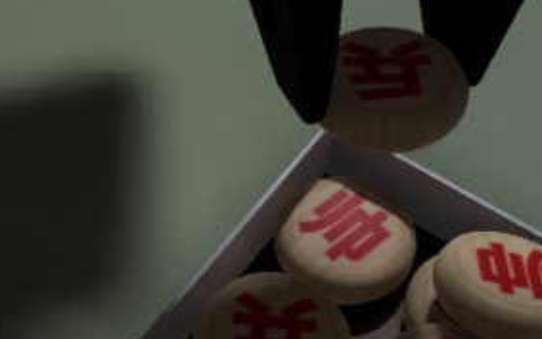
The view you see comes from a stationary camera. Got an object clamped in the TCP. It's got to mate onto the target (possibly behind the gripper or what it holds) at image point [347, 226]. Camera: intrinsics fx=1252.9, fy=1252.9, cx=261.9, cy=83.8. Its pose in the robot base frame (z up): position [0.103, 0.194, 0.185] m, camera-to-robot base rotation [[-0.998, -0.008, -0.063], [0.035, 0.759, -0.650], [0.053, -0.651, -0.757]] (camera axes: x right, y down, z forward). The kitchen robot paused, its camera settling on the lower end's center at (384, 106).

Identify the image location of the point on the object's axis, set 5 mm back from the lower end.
(386, 83)

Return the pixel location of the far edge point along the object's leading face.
(394, 59)

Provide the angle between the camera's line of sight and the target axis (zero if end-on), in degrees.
35

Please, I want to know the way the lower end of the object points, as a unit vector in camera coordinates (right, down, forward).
[0.00, 0.76, 0.65]

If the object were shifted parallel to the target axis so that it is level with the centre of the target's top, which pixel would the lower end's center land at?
(360, 226)

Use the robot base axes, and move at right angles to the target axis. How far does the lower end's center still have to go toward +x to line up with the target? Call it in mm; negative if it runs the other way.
+2.5

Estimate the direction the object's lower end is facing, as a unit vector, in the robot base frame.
[-0.05, 0.16, -0.99]

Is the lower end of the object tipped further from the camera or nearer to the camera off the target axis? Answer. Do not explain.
Nearer

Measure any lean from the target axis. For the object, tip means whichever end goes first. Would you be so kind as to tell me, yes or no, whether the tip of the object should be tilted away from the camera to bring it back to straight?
Yes

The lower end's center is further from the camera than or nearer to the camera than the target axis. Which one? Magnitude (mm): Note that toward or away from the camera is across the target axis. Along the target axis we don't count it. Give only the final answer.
0.6 mm further

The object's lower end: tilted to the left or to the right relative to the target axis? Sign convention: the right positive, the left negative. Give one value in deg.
+5
